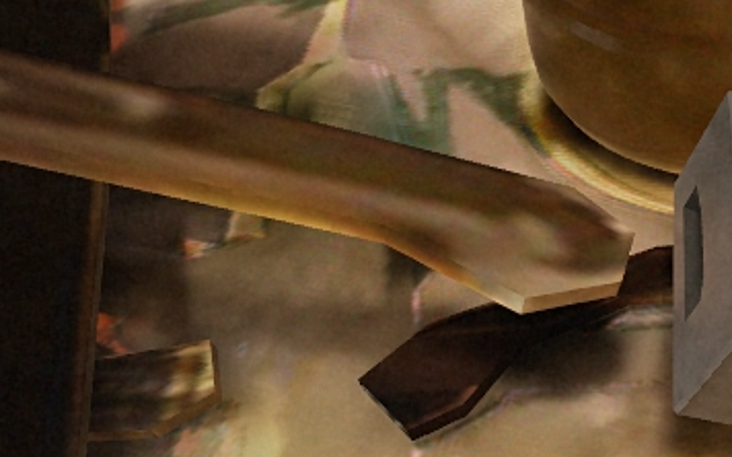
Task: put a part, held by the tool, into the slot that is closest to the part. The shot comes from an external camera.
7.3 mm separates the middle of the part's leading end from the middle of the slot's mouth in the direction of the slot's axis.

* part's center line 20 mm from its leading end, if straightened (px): (437, 205)

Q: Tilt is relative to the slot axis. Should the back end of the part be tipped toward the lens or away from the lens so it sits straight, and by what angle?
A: Toward the lens, 3°

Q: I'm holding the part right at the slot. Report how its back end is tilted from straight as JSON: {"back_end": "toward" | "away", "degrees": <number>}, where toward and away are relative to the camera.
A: {"back_end": "away", "degrees": 3}
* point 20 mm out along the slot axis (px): (522, 193)
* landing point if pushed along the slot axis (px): (692, 278)
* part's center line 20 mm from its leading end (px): (434, 219)

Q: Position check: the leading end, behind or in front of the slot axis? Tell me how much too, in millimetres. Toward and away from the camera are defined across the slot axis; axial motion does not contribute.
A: 3.2 mm in front

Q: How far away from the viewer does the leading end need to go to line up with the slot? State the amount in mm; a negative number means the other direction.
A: +3.2
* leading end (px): (631, 261)
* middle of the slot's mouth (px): (692, 246)

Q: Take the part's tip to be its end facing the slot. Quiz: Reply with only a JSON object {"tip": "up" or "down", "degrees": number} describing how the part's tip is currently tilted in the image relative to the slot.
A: {"tip": "up", "degrees": 4}

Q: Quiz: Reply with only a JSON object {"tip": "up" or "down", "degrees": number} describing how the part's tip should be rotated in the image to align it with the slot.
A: {"tip": "down", "degrees": 4}
